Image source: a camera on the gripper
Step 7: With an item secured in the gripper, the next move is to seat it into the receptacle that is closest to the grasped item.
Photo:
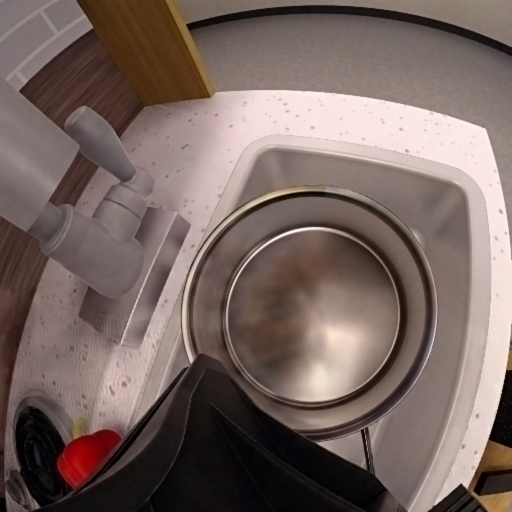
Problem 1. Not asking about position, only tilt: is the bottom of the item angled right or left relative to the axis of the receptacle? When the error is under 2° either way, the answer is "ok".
Right
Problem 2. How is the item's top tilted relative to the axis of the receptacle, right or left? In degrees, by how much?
5° left
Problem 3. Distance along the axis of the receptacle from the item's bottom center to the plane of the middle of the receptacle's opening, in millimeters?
Can't tell exactly from nearly end-on: roughly 6 to 20 mm. A side view would settle it.
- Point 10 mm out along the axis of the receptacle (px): (331, 327)
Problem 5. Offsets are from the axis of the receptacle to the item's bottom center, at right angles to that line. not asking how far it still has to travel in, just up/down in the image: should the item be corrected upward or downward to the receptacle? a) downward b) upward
a
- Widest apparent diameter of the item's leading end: 182 px
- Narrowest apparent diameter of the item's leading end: 176 px
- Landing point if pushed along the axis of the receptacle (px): (311, 319)
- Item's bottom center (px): (310, 314)
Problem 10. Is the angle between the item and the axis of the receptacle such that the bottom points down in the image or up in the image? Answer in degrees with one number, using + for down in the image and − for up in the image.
-4
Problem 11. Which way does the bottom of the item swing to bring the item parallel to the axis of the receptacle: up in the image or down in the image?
Down
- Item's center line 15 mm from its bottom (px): (305, 310)
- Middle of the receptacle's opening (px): (330, 329)
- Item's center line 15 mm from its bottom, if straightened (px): (309, 307)
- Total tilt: 7°
